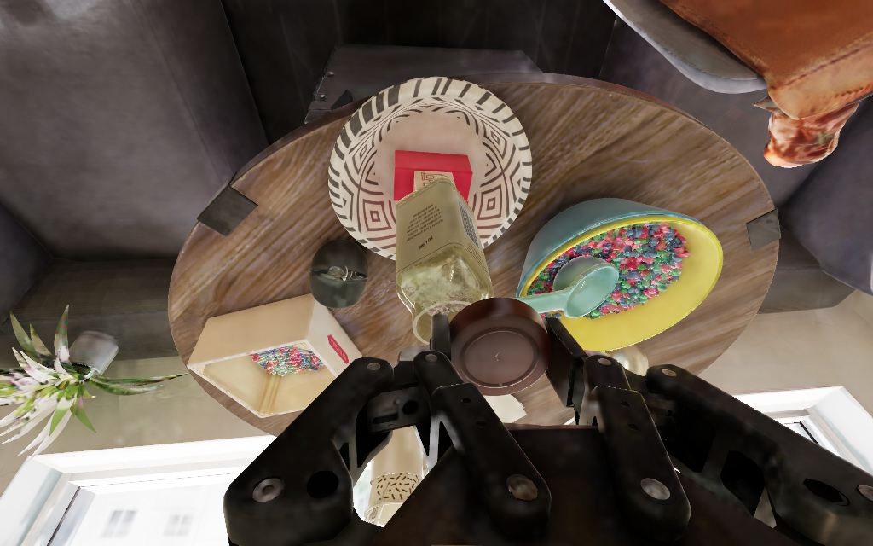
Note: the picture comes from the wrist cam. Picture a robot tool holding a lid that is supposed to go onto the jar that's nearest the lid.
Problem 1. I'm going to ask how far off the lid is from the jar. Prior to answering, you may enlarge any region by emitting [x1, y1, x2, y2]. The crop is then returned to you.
[350, 170, 590, 410]
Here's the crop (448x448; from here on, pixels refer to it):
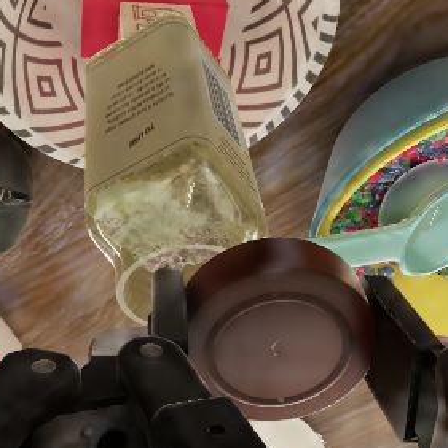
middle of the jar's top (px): x=187, y=290
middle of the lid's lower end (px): x=269, y=315
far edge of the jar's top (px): x=196, y=330
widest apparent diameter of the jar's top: 142 px
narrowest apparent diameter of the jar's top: 86 px
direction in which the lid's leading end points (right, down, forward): [-0.01, -0.50, 0.87]
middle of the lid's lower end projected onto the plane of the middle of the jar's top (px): x=255, y=253

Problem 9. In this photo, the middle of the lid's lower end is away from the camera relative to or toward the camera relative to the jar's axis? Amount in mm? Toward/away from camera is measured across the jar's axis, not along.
toward, 10.9 mm

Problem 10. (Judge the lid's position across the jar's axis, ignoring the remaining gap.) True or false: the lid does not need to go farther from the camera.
False

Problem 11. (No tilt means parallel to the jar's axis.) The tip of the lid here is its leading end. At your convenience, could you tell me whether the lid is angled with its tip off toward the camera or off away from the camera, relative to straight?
Away
